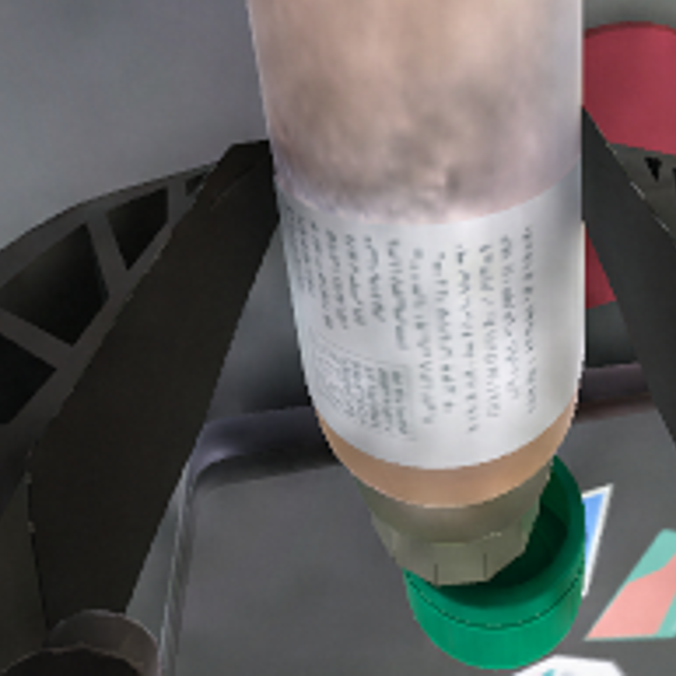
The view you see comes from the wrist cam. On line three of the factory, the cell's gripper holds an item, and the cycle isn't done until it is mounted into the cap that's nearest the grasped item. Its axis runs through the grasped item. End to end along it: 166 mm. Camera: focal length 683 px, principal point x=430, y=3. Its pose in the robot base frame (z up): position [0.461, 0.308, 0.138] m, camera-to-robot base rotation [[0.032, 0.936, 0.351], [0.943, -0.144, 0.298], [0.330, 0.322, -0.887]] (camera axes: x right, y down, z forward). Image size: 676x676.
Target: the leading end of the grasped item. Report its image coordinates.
x=454, y=493

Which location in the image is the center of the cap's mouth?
x=489, y=505

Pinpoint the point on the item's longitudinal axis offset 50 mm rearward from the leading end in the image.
x=438, y=296

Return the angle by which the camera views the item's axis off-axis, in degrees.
37°

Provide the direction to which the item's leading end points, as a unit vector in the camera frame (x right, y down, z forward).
[0.07, 0.95, 0.29]

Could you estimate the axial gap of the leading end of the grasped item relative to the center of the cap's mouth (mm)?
6.6 mm

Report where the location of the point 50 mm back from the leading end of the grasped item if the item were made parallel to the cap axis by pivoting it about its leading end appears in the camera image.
x=437, y=285

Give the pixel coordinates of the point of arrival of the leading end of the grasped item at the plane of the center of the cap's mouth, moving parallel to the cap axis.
x=456, y=519

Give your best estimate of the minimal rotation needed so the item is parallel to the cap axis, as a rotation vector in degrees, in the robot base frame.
[0, -3, -1]

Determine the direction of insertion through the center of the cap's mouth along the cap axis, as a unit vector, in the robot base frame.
[0.99, 0.00, 0.13]

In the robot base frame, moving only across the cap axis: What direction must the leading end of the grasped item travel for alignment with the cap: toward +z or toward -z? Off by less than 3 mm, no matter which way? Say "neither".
neither

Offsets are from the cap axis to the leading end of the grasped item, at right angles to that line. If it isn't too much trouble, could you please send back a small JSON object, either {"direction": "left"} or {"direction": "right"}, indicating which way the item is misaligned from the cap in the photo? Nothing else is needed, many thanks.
{"direction": "left"}

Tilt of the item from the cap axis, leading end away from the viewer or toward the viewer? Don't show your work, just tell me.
Away

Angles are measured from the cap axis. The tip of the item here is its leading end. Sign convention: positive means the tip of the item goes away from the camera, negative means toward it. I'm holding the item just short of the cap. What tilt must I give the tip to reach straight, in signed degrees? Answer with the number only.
-4

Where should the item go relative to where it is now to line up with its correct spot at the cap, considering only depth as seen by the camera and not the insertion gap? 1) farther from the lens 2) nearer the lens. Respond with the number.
1

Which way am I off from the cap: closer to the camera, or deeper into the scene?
Closer to the camera.

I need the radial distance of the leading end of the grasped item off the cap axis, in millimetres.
7.6 mm
